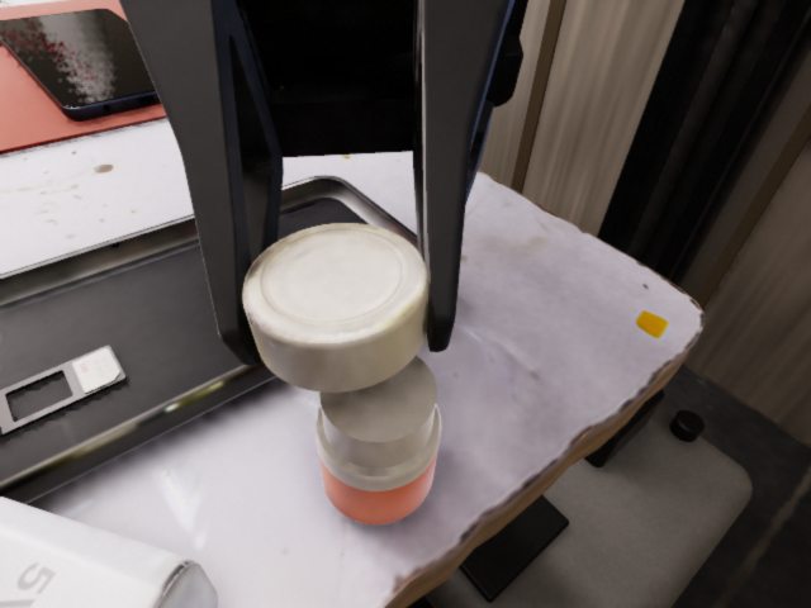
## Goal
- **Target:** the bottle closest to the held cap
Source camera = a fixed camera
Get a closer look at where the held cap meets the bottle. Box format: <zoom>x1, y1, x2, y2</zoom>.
<zoom>180, 240, 500, 560</zoom>
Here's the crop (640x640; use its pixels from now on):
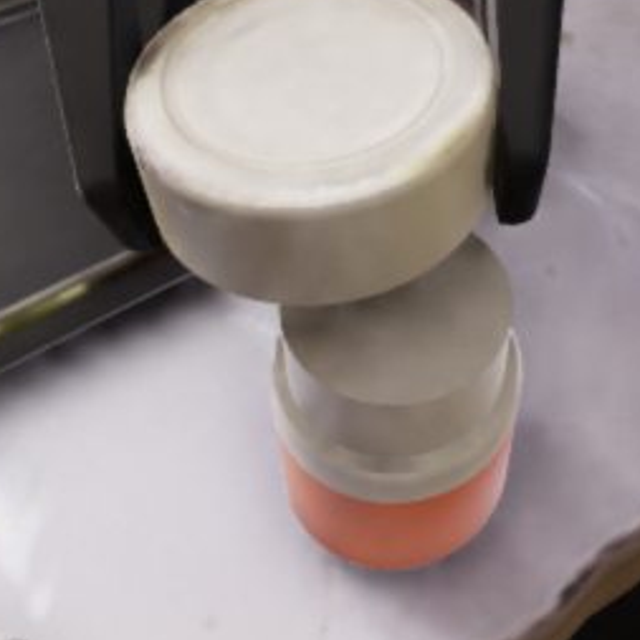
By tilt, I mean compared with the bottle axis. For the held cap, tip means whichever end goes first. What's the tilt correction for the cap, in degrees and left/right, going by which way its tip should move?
3° left
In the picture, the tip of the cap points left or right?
right
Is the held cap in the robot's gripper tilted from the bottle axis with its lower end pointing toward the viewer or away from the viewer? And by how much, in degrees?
Toward, 1°
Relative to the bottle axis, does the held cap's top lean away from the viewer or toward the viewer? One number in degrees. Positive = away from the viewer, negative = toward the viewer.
+1
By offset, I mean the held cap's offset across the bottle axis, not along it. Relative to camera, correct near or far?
Near
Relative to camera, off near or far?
Far
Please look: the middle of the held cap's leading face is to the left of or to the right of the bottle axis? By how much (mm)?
Left, 7 mm
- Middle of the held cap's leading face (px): [325, 168]
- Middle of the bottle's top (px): [396, 299]
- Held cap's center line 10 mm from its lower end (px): [315, 86]
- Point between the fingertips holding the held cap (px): [323, 217]
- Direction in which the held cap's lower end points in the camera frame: [0.01, 0.74, 0.68]
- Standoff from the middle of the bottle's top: 16 mm
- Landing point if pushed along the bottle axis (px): [331, 280]
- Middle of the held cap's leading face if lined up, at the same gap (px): [398, 188]
